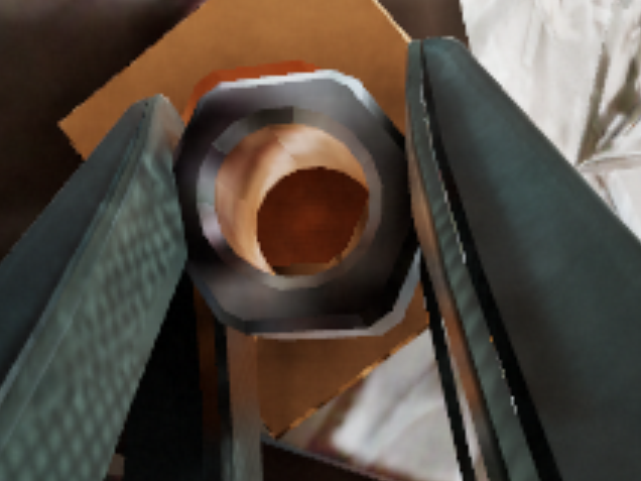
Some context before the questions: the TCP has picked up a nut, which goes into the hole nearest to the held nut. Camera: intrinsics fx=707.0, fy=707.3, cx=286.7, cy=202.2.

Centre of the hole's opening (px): (268, 163)
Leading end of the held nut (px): (320, 230)
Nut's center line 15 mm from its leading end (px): (289, 196)
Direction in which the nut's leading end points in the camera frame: [0.21, 0.22, 0.95]
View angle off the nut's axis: 14.1°
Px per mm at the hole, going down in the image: 8.9
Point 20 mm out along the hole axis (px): (216, 128)
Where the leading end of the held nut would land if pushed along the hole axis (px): (330, 234)
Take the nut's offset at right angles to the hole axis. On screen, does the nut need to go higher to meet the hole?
Yes
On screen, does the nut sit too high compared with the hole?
No
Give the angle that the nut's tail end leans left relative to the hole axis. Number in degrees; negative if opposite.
0.9
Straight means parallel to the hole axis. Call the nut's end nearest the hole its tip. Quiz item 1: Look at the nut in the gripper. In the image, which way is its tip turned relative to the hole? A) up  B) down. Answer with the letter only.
B
